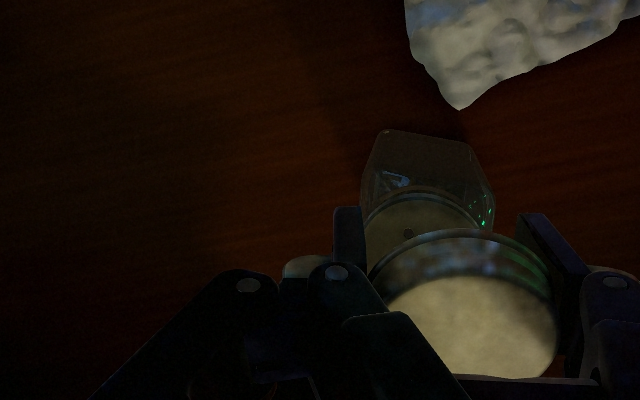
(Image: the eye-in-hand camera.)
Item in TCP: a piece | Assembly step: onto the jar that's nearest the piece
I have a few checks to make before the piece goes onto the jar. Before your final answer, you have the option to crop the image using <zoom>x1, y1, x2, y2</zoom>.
<zoom>240, 10, 630, 400</zoom>
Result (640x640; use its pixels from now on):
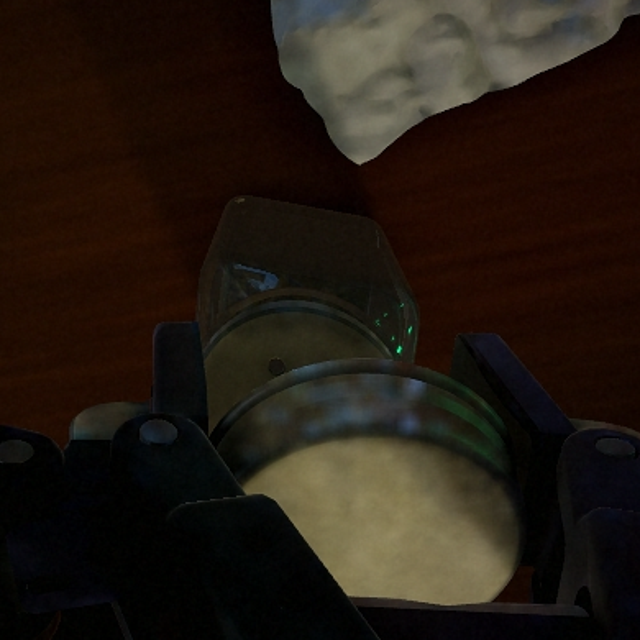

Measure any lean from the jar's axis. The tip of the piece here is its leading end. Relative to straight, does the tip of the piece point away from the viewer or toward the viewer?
toward

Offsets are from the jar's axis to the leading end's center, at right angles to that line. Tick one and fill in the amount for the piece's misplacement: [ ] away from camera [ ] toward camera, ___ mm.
Toward camera, 2.8 mm

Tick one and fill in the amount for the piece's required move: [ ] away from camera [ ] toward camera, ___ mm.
Away from camera, 2.8 mm

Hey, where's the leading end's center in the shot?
[355, 482]

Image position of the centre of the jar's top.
[298, 423]

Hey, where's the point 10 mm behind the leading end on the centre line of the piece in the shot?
[366, 536]

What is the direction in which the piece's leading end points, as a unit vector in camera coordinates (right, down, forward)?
[0.02, -0.60, 0.80]

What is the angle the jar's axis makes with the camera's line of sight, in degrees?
20°

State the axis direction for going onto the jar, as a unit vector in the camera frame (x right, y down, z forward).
[0.13, -0.23, 0.96]

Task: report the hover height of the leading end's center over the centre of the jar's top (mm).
35.5 mm

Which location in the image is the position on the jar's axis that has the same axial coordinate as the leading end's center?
[307, 506]

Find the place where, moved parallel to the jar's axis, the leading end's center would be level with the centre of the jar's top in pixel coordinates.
[336, 402]
